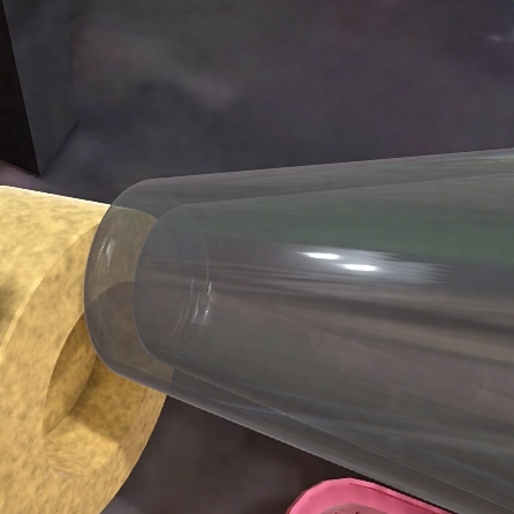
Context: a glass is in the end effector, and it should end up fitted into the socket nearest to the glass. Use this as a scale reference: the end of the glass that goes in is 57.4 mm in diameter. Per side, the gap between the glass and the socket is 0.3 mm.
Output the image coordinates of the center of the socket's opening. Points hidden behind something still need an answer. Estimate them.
(109, 379)
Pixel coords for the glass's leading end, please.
(144, 279)
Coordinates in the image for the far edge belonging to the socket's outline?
(149, 383)
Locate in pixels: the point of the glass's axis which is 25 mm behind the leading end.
(228, 292)
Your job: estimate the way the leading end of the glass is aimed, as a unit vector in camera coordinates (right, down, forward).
[-0.83, -0.14, 0.54]
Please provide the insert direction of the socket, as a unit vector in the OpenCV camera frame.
[-0.86, -0.23, 0.45]
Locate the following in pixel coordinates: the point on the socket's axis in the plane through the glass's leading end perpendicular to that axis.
(126, 385)
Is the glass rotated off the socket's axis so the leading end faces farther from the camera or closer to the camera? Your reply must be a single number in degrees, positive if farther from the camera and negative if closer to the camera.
7
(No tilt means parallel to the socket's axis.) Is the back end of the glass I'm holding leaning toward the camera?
Yes.
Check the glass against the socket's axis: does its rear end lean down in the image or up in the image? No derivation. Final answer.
up
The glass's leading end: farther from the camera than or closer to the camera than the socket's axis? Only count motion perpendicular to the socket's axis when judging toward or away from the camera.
closer
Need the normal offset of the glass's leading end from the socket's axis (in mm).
30.9
